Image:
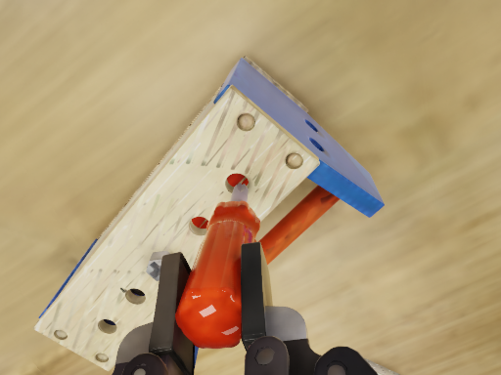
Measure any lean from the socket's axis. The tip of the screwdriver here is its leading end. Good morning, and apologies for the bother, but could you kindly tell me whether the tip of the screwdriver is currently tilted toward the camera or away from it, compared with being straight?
Away

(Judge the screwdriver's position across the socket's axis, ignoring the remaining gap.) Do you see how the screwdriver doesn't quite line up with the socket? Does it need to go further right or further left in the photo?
It needs to go further left.

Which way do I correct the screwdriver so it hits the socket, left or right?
left
